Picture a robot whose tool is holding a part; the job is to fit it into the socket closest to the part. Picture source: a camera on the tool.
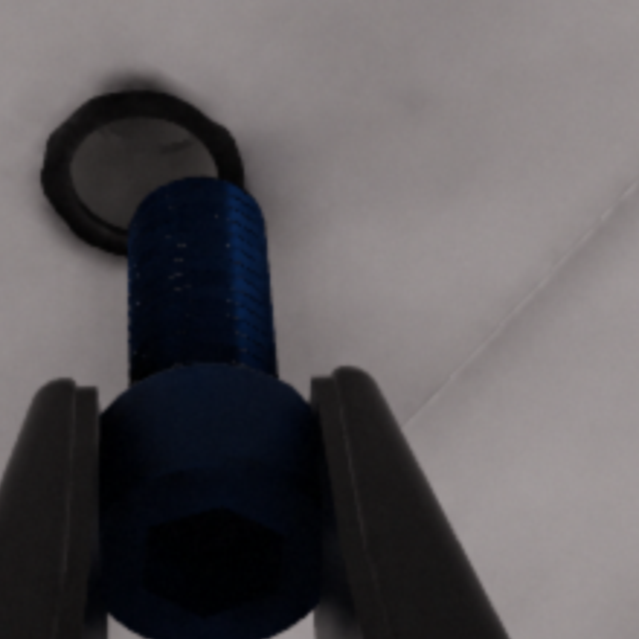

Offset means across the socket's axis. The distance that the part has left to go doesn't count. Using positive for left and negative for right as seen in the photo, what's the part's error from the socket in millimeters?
-3.3 mm
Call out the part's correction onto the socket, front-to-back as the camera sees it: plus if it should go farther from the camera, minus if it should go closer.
-1.9 mm
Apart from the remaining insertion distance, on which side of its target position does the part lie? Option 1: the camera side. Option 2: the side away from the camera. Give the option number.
2
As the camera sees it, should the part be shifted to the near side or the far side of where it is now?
the near side
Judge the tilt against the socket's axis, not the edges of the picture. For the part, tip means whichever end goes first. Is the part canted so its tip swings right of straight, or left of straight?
Left
